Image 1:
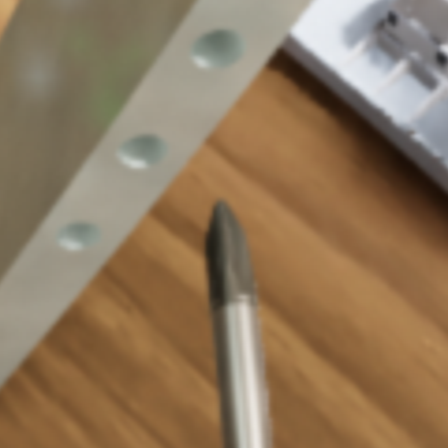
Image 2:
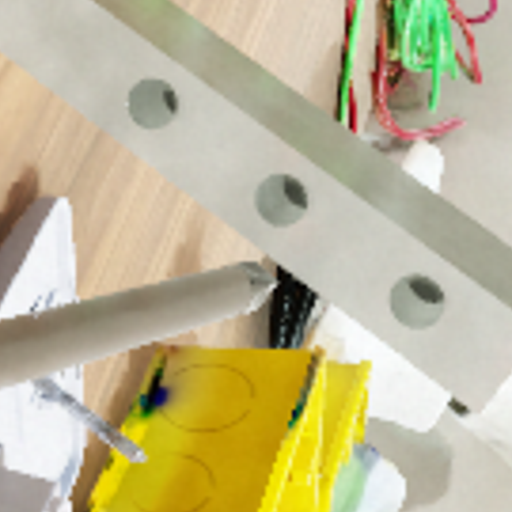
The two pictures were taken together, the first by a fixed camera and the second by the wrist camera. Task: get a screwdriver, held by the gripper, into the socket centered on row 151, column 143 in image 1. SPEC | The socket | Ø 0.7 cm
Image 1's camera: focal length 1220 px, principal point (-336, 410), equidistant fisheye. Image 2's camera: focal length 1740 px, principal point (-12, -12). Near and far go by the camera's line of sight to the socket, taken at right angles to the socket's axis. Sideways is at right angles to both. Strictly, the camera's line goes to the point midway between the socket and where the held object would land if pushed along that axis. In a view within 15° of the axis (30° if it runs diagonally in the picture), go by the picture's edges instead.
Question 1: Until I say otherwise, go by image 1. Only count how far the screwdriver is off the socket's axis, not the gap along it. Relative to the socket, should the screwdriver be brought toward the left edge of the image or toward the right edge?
It should be brought toward the left edge.
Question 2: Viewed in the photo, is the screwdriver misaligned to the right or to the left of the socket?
Right
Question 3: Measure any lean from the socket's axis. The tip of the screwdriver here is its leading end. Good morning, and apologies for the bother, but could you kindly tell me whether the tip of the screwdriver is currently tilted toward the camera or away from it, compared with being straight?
Toward
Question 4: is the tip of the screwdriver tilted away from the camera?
no
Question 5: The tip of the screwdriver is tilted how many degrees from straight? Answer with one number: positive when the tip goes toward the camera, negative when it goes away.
+7.7°
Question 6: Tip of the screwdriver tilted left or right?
Right
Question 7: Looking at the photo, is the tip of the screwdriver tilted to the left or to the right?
To the right.
